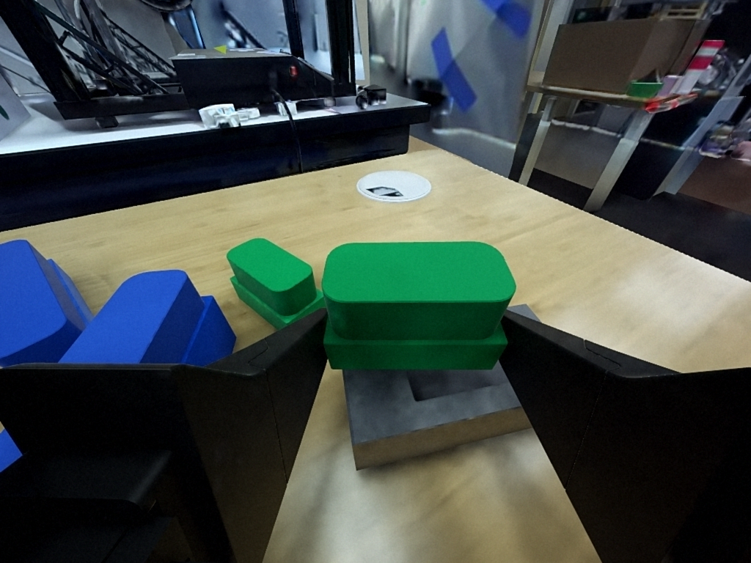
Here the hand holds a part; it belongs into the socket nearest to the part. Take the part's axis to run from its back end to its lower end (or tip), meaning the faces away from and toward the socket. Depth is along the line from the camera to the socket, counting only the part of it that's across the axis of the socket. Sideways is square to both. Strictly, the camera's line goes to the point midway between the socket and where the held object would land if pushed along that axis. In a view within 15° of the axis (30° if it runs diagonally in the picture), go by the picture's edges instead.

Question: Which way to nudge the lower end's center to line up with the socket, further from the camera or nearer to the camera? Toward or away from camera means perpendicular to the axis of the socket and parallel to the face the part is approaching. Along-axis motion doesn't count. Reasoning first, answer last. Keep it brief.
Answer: Lower end at [408, 335], socket at [470, 354]
Gap along the axis ≈ 15.1 mm
Pushed straight in, it lands at [405, 355]
Its miss has a component of 20.5 px nearer to the camera
Scale that way ≈ 1.8 px/mm
Offset = 20.5 / 1.8 = 11.4 mm
So: further
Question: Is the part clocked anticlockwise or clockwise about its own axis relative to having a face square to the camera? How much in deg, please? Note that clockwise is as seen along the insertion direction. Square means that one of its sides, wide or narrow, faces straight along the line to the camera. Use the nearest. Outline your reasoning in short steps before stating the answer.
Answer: Across its lower end, its midline runs from [335, 335] to [483, 335]
Square to the camera, that would run from [337, 325] to [485, 345]
So it's rolled about 9° anticlockwise
So: 9° anticlockwise
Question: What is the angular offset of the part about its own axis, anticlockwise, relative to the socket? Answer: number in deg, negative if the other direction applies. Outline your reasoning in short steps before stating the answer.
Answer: Across its lower end, its midline runs from [335, 335] to [483, 335]
Matched to the socket, that would run from [334, 349] to [477, 321]
So it's rolled about 13° clockwise
So: -13
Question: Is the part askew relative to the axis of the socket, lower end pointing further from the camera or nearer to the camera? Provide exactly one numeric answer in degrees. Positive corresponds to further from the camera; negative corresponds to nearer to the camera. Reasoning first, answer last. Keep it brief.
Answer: Lower end at [408, 335]
30 mm back along its center line: [413, 287]
If it were straight, that would be at [415, 283]
The difference has a component of 4.3 px nearer to the camera
At about 1.97 px/mm, that's 4.3 / 1.97 = 2.2 mm
Its back end leans asin(2.2 / 30) = 4° that way, so its lower end points further from the camera
So: 4
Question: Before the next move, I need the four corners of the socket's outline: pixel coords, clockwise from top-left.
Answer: [394, 338], [512, 317], [553, 372], [415, 402]
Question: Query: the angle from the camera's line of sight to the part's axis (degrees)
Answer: 33
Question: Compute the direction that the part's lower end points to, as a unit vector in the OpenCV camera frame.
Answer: [0.03, 0.69, 0.72]
